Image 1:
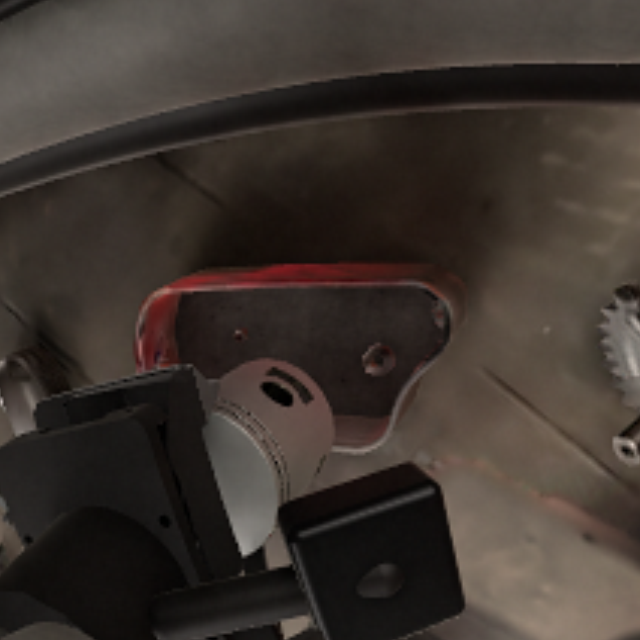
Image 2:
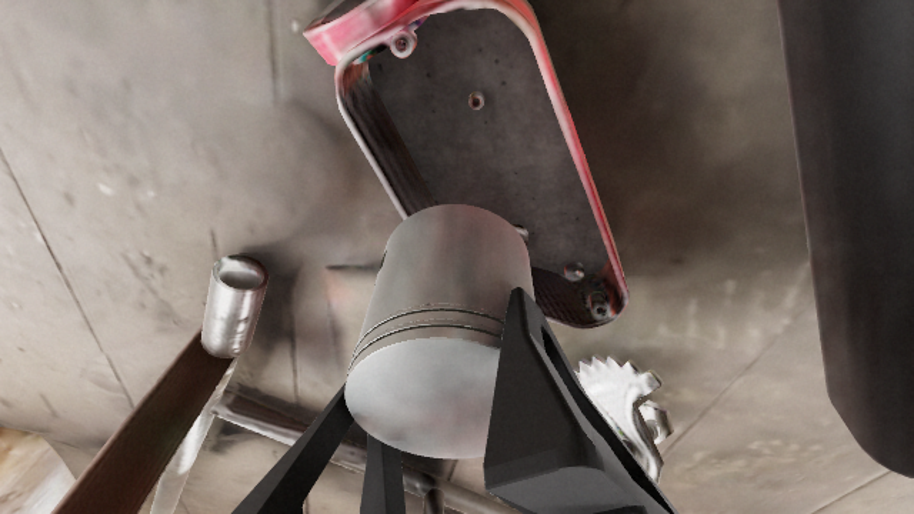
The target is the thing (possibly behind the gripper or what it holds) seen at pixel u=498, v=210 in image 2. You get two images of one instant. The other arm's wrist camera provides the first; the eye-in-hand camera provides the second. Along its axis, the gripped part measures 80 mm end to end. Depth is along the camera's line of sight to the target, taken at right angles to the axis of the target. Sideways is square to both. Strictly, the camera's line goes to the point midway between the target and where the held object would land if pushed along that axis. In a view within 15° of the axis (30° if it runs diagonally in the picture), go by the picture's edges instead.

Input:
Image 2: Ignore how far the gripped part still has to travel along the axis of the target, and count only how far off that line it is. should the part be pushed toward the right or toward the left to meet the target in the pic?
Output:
toward the right

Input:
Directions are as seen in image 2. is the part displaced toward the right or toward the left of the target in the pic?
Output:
toward the left

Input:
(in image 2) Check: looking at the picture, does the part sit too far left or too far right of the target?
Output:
Too far left

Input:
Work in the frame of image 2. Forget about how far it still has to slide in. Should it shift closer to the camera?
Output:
Yes

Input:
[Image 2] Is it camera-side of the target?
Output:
No.

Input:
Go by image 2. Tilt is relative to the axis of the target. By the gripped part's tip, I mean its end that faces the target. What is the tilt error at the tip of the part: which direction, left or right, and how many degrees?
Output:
Left, 3°

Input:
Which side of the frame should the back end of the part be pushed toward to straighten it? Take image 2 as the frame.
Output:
Left
